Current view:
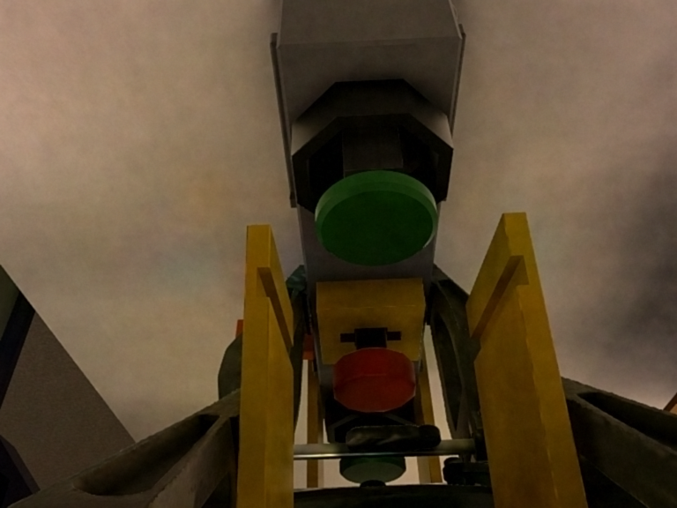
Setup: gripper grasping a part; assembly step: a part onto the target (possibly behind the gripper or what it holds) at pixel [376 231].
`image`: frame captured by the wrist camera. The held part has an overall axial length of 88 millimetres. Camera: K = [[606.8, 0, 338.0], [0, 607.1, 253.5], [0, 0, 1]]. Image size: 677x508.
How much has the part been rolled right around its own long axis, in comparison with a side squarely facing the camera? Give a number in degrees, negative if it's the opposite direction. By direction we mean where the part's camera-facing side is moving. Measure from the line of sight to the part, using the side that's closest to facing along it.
4

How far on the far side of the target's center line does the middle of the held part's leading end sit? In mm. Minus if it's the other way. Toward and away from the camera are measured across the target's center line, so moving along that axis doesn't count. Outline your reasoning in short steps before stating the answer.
Leading end at (382, 269), target at (376, 231)
Gap along the axis ≈ 12.6 mm
Pushed straight on, it lands at (378, 231)
Its miss has a component of 1.1 px to the far side
Scale that way ≈ 2.58 px/mm
Offset = 1.1 / 2.58 = 0.4 mm
=> 0.4

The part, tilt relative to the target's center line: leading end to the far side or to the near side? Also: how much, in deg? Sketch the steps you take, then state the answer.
If it were straight, the part would be seen about 52° from end-on
It's seen about 64° from end-on
Its tail end leans 64 - 52 = 12° to the far side, so its leading end points to the near side
=> near side, 12°
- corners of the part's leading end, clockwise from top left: (246, 224), (526, 211), (482, 303), (275, 313)
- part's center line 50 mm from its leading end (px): (399, 484)
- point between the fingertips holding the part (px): (393, 419)
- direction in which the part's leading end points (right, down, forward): [-0.04, -0.89, 0.46]
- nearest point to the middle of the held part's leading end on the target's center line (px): (380, 268)
